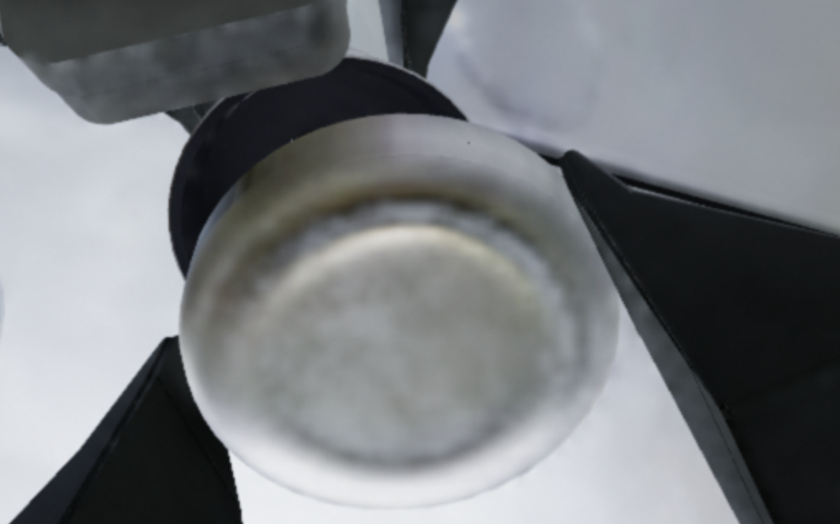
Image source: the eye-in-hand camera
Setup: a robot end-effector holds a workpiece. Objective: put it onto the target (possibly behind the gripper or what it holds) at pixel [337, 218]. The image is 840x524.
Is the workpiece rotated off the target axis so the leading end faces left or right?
right
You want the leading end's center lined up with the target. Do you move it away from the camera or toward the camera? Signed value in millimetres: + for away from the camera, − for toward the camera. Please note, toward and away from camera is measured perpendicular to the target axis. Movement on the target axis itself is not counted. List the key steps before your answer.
Leading end at (400, 306), target at (337, 218)
Gap along the axis ≈ 37.7 mm
Pushed straight on, it lands at (374, 224)
Its miss has a component of 14.6 px away from the camera
Scale that way ≈ 4.97 px/mm
Offset = 14.6 / 4.97 = 2.9 mm
Answer: -2.9
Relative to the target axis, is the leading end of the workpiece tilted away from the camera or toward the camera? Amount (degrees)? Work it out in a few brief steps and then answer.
If it were straight, the workpiece would be seen about 25° from end-on
It's seen about 34° from end-on
Its tail end leans 34 - 25 = 9° away from the camera, so its leading end points toward the camera
Answer: toward, 9°
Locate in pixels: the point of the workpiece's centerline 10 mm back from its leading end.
(404, 344)
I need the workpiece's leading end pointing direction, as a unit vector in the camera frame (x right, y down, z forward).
[-0.09, -0.47, 0.88]
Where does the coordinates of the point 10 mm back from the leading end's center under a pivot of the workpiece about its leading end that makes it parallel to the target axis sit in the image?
(409, 334)
